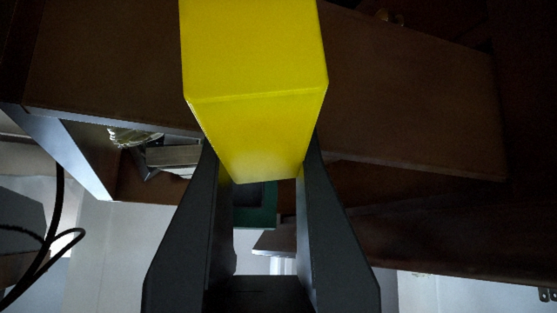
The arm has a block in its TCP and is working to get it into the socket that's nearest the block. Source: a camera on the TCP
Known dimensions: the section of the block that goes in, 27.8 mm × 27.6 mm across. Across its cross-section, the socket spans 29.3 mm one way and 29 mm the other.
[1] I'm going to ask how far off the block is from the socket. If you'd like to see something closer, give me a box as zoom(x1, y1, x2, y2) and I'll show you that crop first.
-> zoom(100, 0, 410, 310)
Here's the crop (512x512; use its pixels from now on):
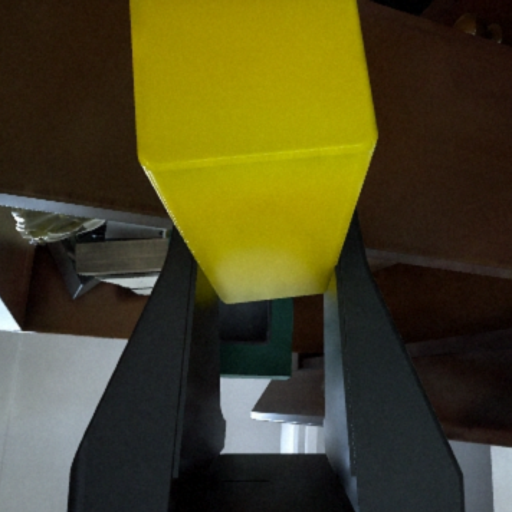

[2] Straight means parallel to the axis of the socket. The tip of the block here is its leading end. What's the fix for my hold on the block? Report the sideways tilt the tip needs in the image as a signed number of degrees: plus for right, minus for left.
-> -3°

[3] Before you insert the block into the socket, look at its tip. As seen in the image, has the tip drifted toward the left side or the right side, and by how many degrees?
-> The right side, 3 degrees

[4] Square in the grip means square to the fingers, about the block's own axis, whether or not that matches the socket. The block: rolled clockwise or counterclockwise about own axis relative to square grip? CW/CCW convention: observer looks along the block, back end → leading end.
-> counterclockwise

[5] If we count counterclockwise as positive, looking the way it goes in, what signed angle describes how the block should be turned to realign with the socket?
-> -8°

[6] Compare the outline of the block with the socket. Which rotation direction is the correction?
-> Clockwise

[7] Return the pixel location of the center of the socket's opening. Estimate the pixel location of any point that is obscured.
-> [232, 304]

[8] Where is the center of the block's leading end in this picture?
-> [269, 246]

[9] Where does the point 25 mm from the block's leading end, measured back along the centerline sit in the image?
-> [266, 215]

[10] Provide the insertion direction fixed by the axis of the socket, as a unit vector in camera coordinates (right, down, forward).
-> [-0.08, 0.24, 0.97]

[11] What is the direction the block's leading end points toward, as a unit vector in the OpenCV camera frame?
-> [-0.02, 0.25, 0.97]

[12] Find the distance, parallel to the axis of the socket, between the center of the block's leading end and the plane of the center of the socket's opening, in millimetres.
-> Unclear when looking along the axis: about 73 to 97 mm. A look from the side would help.

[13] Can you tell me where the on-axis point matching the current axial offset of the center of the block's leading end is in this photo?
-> [222, 247]

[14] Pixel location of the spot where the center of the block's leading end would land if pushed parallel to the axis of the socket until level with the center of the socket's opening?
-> [262, 303]

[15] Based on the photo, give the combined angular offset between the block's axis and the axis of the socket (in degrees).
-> 3
